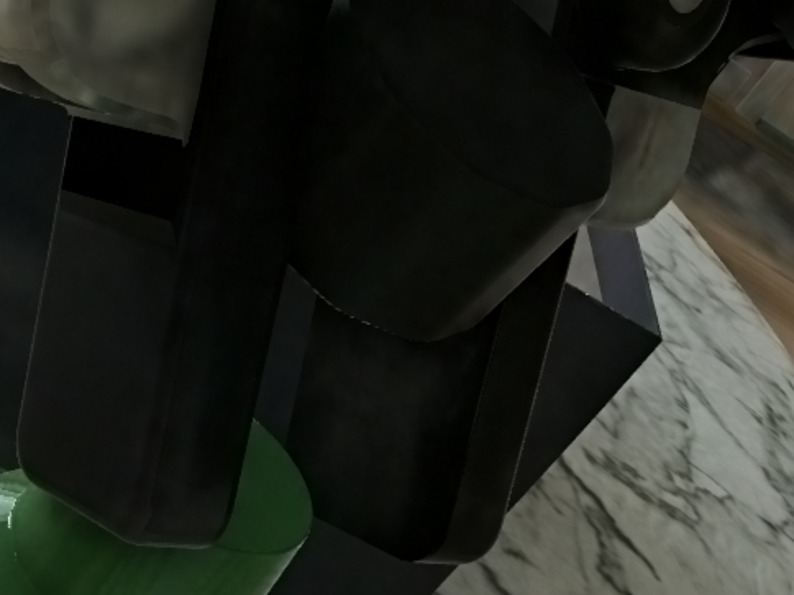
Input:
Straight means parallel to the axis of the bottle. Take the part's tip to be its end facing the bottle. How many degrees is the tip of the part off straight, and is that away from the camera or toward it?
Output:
11°, away from the camera
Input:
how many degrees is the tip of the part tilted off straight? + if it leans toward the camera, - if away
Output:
-11°
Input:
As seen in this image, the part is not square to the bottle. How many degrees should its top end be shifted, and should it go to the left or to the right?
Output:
6 degrees, to the left
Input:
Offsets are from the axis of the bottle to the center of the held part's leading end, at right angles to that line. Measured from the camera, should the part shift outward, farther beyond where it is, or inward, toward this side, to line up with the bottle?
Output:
Inward
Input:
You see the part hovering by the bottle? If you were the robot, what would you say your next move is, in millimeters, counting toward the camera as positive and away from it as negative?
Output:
+3 mm
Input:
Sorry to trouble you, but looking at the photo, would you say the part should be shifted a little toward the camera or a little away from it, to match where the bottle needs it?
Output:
toward
